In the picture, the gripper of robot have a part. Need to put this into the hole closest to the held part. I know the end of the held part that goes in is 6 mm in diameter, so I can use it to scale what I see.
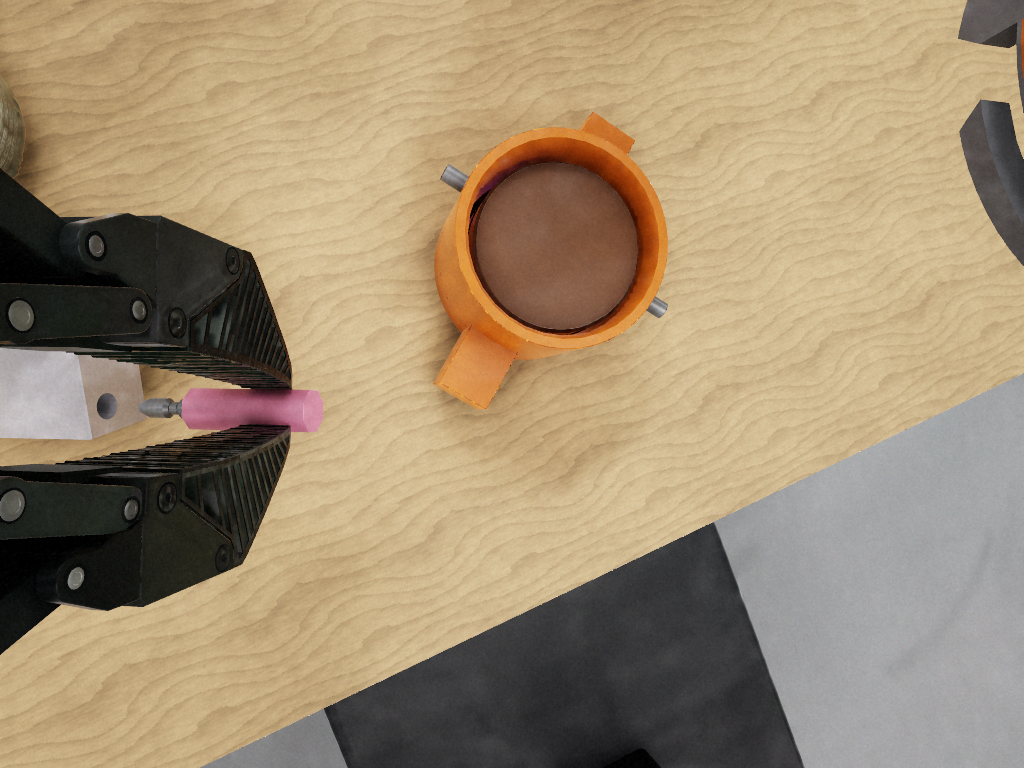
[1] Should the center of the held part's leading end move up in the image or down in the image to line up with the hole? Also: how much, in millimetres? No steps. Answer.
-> up, 0.3 mm

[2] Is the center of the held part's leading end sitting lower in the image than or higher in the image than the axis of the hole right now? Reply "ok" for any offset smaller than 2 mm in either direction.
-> ok

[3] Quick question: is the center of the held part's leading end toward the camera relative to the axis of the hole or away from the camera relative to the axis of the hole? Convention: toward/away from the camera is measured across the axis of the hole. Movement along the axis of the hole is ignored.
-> toward

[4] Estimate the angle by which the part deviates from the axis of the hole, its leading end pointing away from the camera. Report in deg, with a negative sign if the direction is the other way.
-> 0
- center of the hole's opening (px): [107, 406]
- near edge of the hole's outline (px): [96, 406]
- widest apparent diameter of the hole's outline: 27 px
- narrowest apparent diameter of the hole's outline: 20 px
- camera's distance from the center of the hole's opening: 24.7 cm
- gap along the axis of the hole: 15.2 mm
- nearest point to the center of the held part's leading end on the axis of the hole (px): [150, 406]
